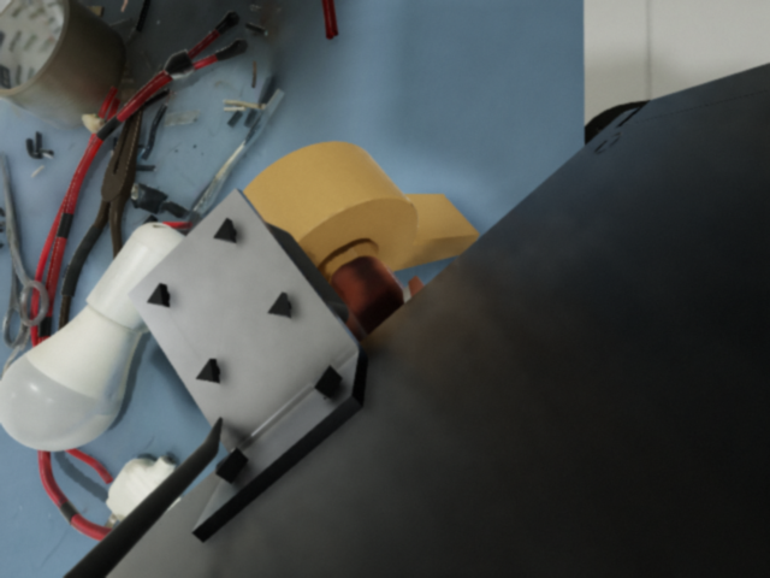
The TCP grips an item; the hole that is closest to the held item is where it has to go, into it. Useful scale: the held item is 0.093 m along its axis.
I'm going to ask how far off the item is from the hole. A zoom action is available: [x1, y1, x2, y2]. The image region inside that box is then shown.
[280, 210, 410, 340]
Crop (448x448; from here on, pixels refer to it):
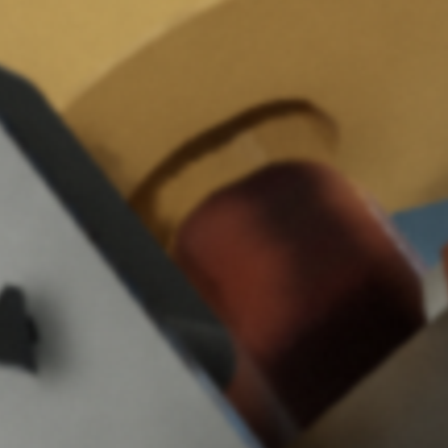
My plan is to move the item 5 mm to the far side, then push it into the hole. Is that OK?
No. That move goes the wrong way. Tilt the item's tail end 4° to the far side, pivoting on its leading end. Move the item 5 mm to the near side. Then slide it straight in.
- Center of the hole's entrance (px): [224, 198]
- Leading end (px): [241, 224]
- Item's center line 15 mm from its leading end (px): [313, 326]
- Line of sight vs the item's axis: 59°
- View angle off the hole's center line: 62°
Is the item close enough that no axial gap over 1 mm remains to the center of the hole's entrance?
Yes
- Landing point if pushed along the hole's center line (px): [236, 219]
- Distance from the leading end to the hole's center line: 5 mm
